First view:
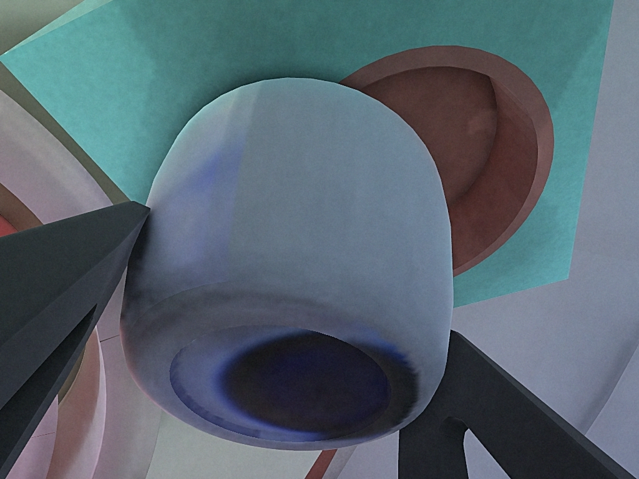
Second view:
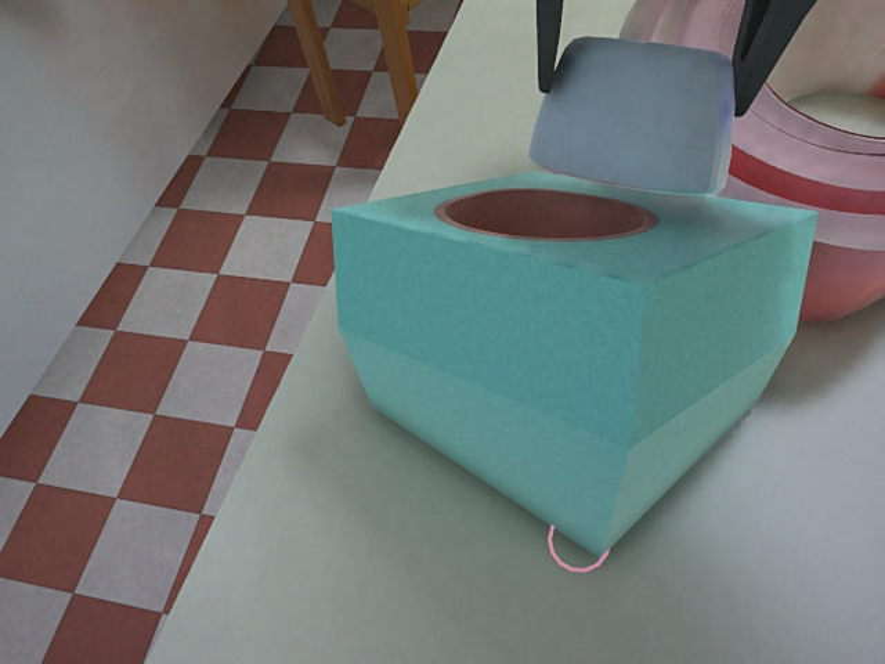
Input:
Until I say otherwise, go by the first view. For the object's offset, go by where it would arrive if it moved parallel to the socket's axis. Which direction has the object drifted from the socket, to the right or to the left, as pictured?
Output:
It has drifted to the left.
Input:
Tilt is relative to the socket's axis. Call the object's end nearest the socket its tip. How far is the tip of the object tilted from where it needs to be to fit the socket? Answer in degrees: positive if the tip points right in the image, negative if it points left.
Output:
+6°
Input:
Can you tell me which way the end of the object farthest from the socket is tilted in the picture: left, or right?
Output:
Left
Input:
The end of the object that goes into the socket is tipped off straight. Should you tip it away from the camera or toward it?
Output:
toward
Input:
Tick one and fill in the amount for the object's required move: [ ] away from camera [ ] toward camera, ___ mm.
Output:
Away from camera, 9.1 mm
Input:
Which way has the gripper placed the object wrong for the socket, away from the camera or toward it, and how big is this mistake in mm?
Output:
Toward the camera, 9.1 mm.
